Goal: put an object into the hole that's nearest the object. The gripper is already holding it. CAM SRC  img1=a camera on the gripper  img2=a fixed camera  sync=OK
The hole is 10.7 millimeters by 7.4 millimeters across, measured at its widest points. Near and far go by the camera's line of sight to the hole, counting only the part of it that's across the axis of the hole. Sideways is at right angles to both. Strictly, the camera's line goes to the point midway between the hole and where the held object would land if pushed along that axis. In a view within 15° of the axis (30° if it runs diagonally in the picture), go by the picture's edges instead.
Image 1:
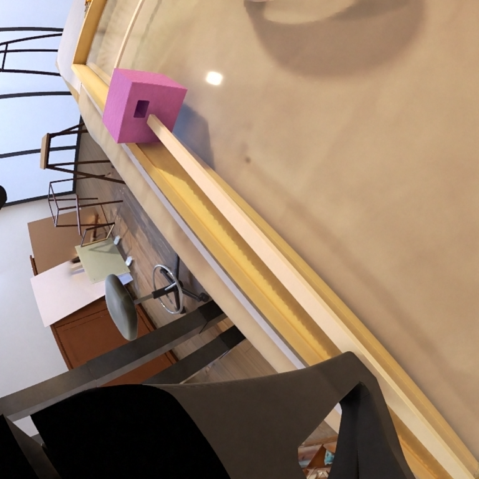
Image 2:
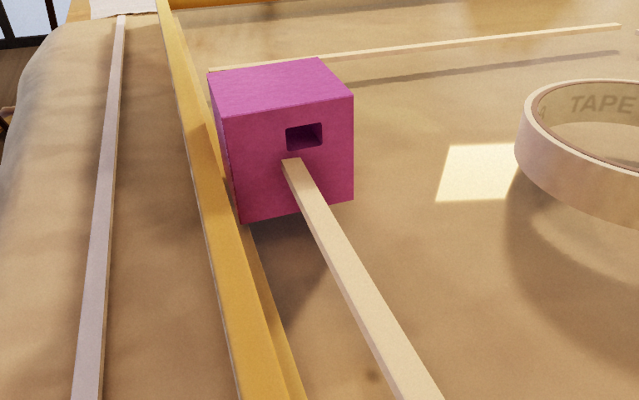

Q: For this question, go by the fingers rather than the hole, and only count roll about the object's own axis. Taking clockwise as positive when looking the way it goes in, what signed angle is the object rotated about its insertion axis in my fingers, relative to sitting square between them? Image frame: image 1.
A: -10°

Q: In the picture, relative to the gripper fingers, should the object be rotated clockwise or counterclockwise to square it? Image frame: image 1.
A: It should be rotated clockwise.

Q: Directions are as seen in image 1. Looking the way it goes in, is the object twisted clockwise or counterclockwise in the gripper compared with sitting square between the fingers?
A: It's twisted counterclockwise in the gripper.

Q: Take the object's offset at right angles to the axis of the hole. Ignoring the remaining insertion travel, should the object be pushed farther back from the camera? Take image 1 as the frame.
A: No.

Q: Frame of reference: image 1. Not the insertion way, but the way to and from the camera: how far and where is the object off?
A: 8.2 mm too far from the camera

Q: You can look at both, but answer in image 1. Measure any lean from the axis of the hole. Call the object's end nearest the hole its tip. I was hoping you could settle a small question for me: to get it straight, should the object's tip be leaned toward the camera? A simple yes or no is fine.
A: Yes

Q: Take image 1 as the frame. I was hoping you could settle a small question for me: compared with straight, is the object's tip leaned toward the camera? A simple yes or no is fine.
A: No
